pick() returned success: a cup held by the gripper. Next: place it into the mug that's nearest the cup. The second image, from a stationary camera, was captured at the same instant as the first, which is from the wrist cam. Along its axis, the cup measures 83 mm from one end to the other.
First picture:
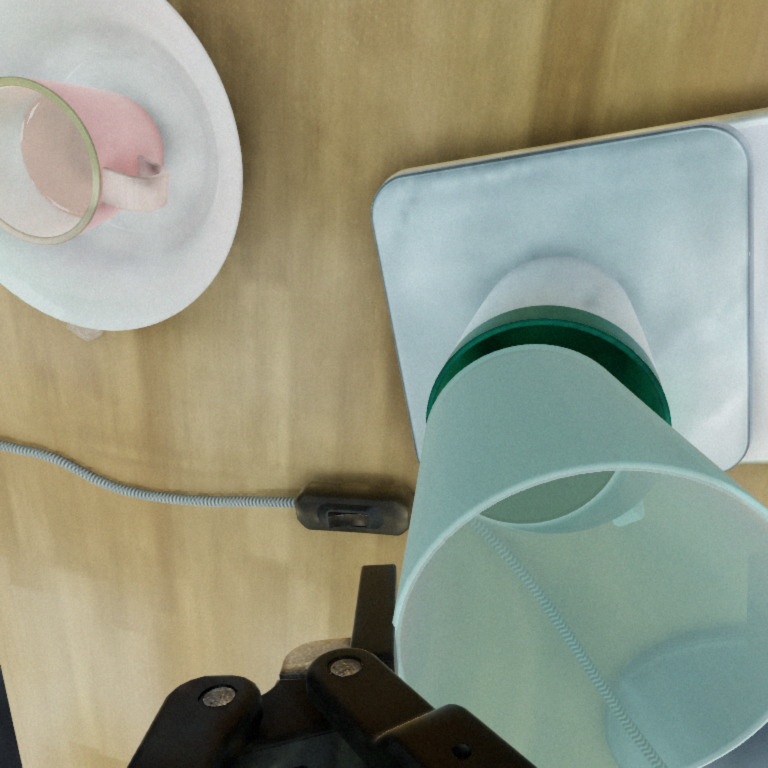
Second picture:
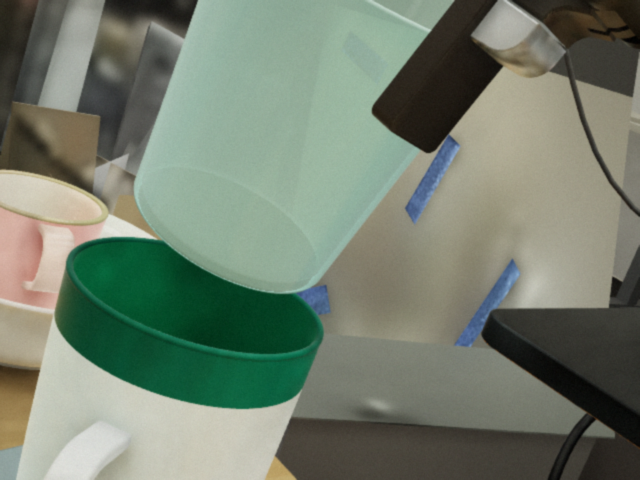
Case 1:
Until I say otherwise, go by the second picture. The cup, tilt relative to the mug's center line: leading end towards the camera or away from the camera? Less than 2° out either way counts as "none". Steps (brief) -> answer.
If it were straight, the cup would be seen about 73° from end-on
It's seen about 64° from end-on
Its back end leans 73 - 64 = 9° towards the camera, so its leading end points away from the camera
Final answer: Away
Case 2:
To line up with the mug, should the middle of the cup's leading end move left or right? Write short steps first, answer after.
Leading end at (228, 230), mug at (199, 291)
Gap along the axis ≈ 17.4 mm
Pushed straight in, it lands at (210, 285)
Its miss has a component of 9.0 px right
Scale that way ≈ 3.53 px/mm
Offset = 9.0 / 3.53 = 2.5 mm
Final answer: Left
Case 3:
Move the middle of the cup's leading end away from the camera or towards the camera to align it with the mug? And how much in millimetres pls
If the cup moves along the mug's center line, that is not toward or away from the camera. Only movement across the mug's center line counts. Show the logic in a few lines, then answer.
The second picture: leading end at (228, 230), mug at (199, 291)
The first picture: leading end at (527, 438), mug at (543, 433)
Let g be the gap along the axis, d the offset away from the second picture's camera, and s the offset to the right in the second picture
s ≈ 2.5 mm
In the second picture it looks 18.9 mm out along the axis: 0.94 g + 0.35 d = 18.9
In the first picture it looks -4.3 mm across the axis (right is positive): -0.77 d + 0.63 s = -4.3
Solving: g = 17.3 mm, d = 7.6 mm
Final answer: Towards, 7.6 mm
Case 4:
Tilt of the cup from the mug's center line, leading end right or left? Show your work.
Leading end at (228, 230)
50 mm back along its center line: (310, 79)
If it were straight, that would be at (283, 61)
The difference has a component of 30.3 px right
At about 3.76 px/mm, that's 30.3 / 3.76 = 8.1 mm
Its back end leans asin(8.1 / 50) = 9° that way, so its leading end points left
Final answer: Left
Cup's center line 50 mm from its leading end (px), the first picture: (563, 542)
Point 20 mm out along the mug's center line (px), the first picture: (539, 465)
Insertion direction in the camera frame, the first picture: [0.25, -0.40, 0.88]
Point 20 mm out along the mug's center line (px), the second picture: (220, 226)
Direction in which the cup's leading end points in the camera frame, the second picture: [-0.47, 0.79, 0.40]
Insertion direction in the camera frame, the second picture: [-0.32, 0.91, 0.27]
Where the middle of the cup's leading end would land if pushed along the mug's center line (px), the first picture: (531, 412)
